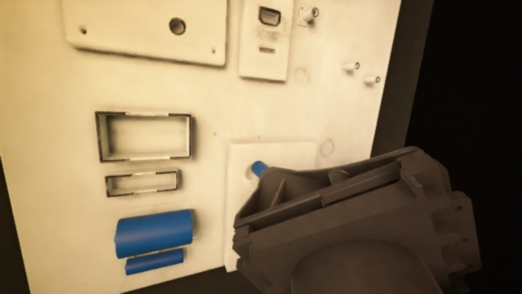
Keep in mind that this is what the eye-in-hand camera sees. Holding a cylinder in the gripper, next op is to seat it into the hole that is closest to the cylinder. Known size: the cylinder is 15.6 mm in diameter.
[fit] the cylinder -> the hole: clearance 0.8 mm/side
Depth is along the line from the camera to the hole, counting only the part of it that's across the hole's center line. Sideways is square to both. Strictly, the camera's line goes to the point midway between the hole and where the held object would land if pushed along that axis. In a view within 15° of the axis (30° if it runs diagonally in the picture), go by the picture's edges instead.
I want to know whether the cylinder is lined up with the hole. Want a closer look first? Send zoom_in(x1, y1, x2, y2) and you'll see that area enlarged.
zoom_in(180, 120, 280, 220)
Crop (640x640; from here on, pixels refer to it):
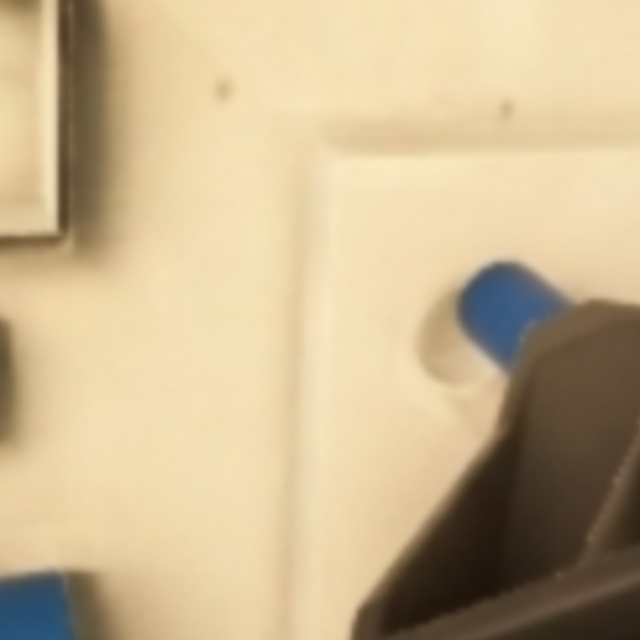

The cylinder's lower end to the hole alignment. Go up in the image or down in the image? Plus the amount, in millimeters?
7.6 mm down
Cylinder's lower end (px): (501, 305)
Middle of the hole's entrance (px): (466, 337)
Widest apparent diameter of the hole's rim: 106 px
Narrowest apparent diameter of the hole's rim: 90 px
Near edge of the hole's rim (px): (431, 307)
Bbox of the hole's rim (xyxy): [417, 287, 515, 386]
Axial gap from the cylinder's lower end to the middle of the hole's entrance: 1.6 mm
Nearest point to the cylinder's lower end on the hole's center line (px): (470, 340)
